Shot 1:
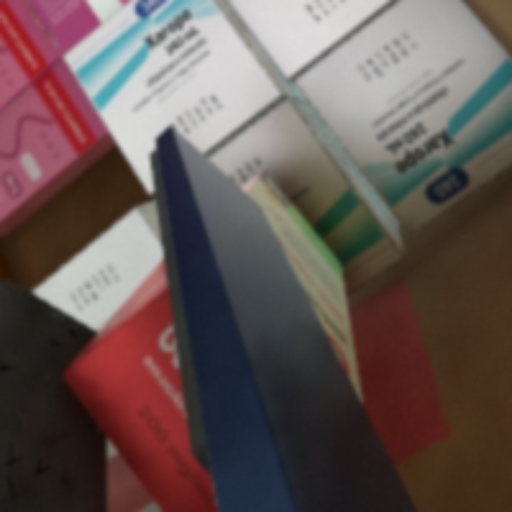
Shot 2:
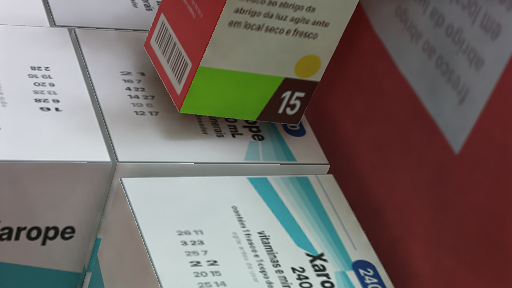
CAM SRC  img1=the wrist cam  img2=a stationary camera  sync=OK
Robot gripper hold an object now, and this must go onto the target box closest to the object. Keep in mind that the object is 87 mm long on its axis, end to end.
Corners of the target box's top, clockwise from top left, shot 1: [152, 198], [287, 95], [406, 258], [254, 360]
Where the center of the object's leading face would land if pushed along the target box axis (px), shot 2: [214, 104]
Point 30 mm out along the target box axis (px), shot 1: [250, 246]
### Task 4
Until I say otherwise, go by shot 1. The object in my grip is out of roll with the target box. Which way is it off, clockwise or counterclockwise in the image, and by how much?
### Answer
Counterclockwise, by 3°.
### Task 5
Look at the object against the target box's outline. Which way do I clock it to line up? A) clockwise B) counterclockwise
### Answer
A
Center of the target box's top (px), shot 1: [271, 226]
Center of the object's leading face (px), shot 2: [220, 86]
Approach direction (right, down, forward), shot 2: [-0.27, 0.76, 0.59]
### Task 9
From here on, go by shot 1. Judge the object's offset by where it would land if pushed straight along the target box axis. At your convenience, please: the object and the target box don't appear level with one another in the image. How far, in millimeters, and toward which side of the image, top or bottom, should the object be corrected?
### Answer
Toward the top, 5.4 mm
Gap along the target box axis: 6.8 mm
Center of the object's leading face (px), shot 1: [263, 247]
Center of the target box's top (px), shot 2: [199, 94]
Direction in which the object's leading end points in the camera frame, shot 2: [-0.37, 0.79, 0.49]
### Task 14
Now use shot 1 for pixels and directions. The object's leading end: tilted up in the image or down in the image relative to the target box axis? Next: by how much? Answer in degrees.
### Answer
Up, 4°
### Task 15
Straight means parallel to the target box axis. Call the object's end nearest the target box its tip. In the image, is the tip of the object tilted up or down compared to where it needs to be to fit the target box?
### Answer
up
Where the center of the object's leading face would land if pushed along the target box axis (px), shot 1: [267, 242]
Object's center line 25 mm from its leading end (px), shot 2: [251, 14]
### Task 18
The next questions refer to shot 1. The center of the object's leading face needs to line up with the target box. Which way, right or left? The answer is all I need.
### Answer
Right
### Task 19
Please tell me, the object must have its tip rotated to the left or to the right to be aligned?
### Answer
To the right.
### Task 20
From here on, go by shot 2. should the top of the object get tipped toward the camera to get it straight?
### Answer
yes
